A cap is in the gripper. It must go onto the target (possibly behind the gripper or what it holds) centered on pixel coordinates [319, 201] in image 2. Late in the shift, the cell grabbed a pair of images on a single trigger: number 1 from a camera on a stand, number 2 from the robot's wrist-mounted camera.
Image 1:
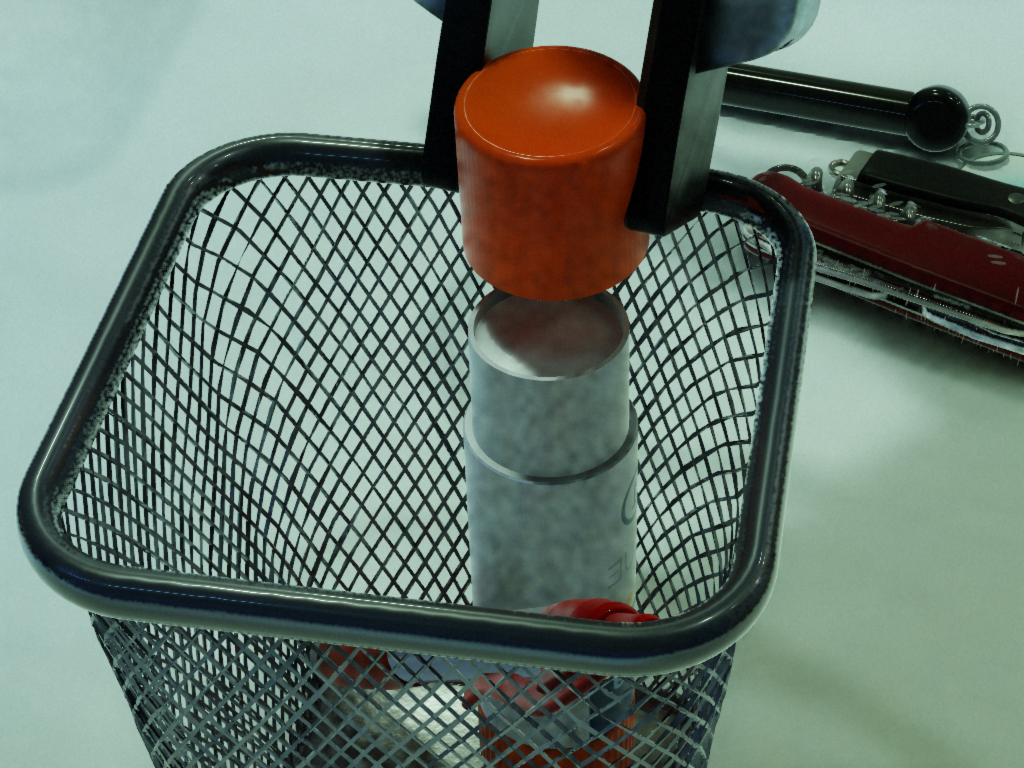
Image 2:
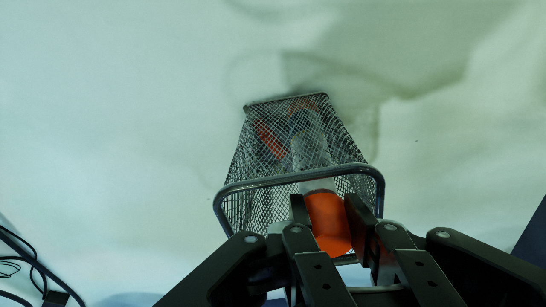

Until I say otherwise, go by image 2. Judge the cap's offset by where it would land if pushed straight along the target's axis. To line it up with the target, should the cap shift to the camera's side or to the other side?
the other side
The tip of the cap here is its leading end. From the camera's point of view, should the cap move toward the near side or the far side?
Toward the far side.
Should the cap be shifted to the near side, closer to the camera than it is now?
No
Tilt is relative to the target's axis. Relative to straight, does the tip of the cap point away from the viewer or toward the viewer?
toward
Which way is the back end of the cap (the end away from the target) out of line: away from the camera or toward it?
Away from the camera
